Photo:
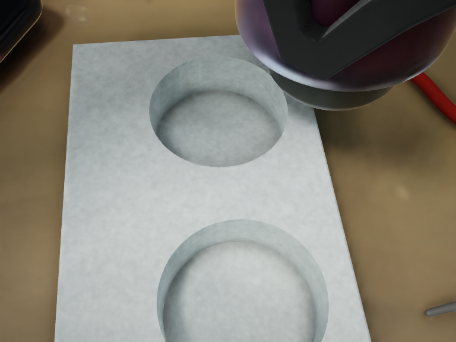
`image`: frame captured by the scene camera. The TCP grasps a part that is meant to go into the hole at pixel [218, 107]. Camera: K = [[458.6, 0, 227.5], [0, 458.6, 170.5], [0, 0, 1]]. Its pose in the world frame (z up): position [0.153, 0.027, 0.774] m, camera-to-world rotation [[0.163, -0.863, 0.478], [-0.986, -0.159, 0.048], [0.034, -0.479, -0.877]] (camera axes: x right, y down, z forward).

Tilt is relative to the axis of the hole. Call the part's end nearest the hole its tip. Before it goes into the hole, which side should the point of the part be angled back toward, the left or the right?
It should be angled back toward the left.
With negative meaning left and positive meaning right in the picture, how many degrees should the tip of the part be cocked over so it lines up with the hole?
-4°
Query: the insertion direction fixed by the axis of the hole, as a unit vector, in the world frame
[0.00, 0.00, -1.00]
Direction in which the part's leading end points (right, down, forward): [0.03, 0.52, 0.86]
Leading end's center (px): (331, 64)
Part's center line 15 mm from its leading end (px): (338, 33)
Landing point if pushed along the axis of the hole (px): (320, 97)
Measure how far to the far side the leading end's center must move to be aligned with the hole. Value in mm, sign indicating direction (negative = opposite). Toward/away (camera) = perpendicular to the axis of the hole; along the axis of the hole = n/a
-14.2
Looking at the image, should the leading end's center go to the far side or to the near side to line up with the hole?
Near side
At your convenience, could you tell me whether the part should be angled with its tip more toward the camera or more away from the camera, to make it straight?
Away
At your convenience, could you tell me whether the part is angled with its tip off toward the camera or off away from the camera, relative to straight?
Toward
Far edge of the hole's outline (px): (231, 56)
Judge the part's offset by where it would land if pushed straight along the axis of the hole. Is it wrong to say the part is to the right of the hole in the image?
No
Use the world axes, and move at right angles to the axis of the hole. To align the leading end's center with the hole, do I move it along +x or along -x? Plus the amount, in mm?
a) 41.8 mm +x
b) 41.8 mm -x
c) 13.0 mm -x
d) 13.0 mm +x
c
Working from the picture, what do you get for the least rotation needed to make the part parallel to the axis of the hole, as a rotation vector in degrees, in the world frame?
[4, -2, 0]
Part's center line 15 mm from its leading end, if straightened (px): (341, 34)
